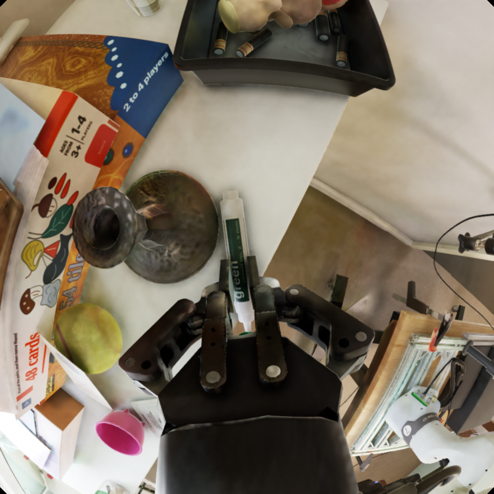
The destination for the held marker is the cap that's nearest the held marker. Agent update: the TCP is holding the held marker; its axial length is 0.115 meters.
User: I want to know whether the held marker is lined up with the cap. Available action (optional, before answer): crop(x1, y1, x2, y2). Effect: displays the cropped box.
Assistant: crop(200, 270, 300, 370)
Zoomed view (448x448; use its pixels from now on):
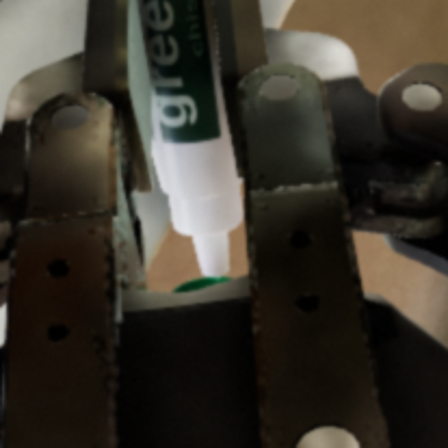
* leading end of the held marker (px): (216, 280)
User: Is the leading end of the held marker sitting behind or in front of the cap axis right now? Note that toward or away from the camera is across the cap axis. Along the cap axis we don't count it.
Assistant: behind
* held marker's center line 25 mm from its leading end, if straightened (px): (200, 156)
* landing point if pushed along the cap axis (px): (217, 286)
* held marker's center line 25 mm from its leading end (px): (199, 157)
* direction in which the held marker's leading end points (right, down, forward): [0.12, 0.99, 0.11]
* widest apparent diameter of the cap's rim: 71 px
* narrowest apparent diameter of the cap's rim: 30 px
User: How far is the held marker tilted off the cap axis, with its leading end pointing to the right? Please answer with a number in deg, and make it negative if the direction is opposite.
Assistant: 0.2
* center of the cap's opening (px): (208, 292)
